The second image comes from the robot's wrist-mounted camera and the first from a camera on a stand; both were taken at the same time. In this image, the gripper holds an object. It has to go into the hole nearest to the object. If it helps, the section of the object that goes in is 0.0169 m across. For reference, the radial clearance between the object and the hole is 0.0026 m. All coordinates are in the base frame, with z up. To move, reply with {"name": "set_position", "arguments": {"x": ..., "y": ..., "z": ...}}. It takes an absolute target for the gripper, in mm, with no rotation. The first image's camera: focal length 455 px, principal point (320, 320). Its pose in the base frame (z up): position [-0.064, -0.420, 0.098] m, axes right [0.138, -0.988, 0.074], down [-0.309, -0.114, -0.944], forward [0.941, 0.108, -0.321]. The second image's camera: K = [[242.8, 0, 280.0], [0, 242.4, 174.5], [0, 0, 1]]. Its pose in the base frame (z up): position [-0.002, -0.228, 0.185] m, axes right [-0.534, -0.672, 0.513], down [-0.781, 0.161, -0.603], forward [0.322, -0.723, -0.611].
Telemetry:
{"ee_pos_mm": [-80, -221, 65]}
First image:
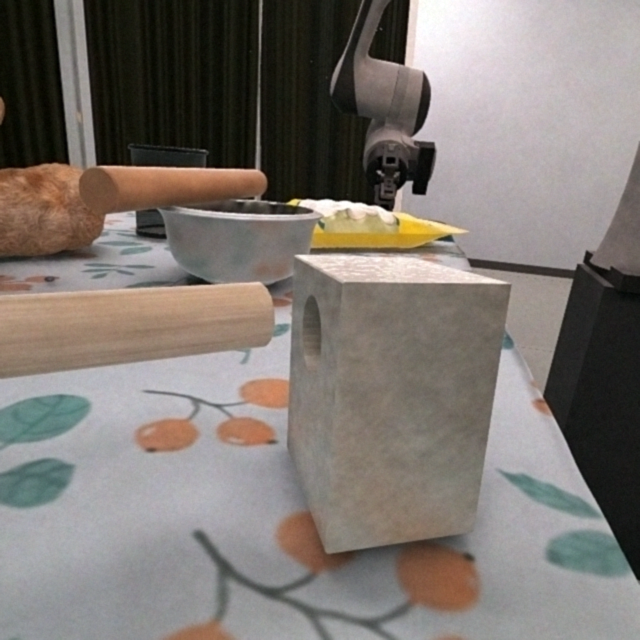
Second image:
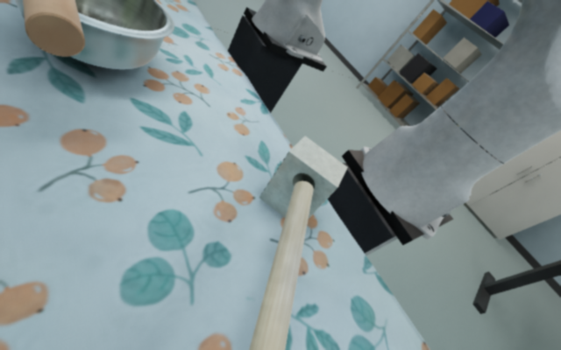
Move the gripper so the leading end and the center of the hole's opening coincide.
{"name": "set_position", "arguments": {"x": -73, "y": -233, "z": 58}}
